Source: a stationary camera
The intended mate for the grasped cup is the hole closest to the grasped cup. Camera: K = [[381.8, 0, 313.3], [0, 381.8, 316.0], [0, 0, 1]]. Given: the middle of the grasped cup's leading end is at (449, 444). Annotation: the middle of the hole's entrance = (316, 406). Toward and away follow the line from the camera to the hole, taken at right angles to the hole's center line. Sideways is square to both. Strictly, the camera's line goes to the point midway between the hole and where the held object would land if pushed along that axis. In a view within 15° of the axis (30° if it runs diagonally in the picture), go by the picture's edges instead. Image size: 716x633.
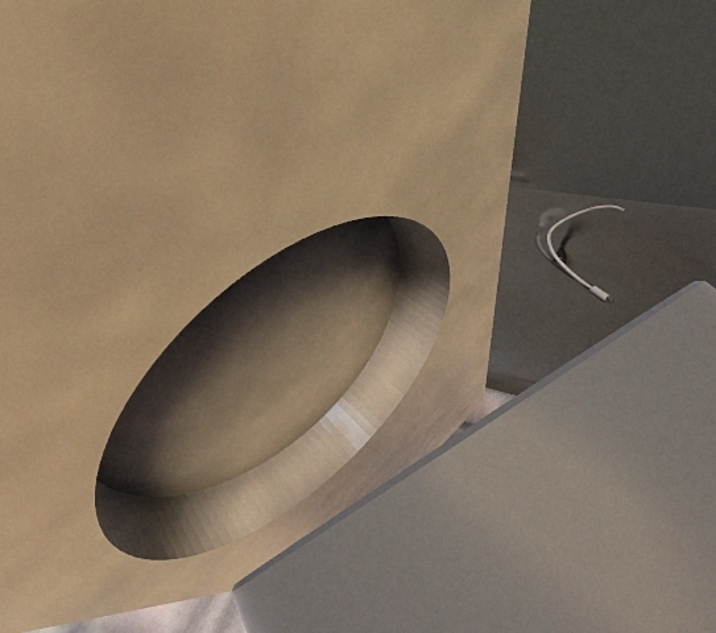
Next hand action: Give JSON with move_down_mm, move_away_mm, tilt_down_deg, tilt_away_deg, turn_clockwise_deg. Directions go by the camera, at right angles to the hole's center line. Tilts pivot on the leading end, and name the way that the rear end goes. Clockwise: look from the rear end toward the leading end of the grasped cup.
{"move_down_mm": 11.1, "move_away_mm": 0.0, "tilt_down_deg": -13, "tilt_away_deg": -9, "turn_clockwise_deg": 0}
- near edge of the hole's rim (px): (193, 318)
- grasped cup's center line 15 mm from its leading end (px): (520, 542)
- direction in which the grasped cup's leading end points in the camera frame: [-0.49, -0.75, 0.44]
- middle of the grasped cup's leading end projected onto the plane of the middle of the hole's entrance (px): (358, 363)
